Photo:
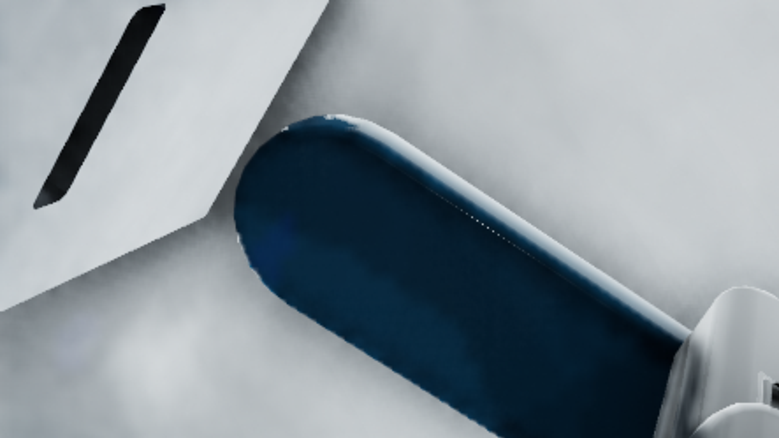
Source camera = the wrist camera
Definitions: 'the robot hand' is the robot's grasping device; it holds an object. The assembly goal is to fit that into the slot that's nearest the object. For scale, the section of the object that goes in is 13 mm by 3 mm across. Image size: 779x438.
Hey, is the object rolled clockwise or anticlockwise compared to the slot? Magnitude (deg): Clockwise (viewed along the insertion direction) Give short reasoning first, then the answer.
Across its leading end, its midline runs from (221, 213) to (278, 109)
Matched to the slot, that would run from (219, 215) to (280, 108)
So it's rolled about 5° anticlockwise
Final answer: Anticlockwise, 5°
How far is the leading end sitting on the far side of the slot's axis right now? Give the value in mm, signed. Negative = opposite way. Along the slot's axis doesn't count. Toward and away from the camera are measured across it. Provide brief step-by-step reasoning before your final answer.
Leading end at (249, 162), slot at (98, 107)
Gap along the axis ≈ 6.9 mm
Pushed straight in, it lands at (156, 97)
Its miss has a component of 40.8 px further from the camera
Scale that way ≈ 5.59 px/mm
Offset = 40.8 / 5.59 = 7.3 mm
Final answer: 7.3
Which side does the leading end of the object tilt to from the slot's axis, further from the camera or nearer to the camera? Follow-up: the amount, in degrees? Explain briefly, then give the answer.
If it were straight, the object would be seen about 76° from end-on
It's seen about 81° from end-on
Its rear end leans 81 - 76 = 5° further from the camera, so its leading end points nearer to the camera
Final answer: Nearer, 5°
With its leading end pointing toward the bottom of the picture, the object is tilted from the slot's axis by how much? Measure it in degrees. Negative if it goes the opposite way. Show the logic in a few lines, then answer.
Leading end at (249, 162)
20 mm back along its center line: (522, 339)
If it were straight, that would be at (516, 349)
The difference has a component of 11.9 px toward the top of the picture
At about 15.95 px/mm, that's 11.9 / 15.95 = 0.7 mm
Its rear end leans asin(0.7 / 20) = 2° that way, so its leading end points toward the bottom of the picture
Final answer: 2
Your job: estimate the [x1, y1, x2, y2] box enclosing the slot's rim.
[28, 2, 169, 212]
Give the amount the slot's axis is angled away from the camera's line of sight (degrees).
71°
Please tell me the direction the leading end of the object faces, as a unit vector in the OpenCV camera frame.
[-0.83, -0.54, -0.13]
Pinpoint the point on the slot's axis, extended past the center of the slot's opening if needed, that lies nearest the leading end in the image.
(199, 178)
